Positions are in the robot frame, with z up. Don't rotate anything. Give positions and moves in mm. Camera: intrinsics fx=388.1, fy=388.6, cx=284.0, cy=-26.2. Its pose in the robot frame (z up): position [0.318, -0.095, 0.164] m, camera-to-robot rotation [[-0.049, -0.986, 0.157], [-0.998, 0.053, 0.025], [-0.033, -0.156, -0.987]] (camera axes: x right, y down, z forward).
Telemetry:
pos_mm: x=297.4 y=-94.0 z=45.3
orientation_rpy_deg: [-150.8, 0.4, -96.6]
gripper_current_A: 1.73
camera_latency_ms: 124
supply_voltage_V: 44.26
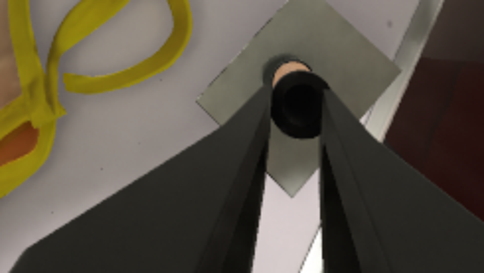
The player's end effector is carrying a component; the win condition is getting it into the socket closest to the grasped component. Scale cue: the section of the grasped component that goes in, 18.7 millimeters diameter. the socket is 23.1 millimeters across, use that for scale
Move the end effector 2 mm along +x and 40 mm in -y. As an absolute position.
x=299.4 y=-134.0 z=45.3
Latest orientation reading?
[-150.8, 0.4, -96.6]
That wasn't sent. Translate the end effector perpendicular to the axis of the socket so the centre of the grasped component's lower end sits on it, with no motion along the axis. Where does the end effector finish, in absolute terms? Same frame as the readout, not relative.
x=297.1 y=-90.4 z=45.3
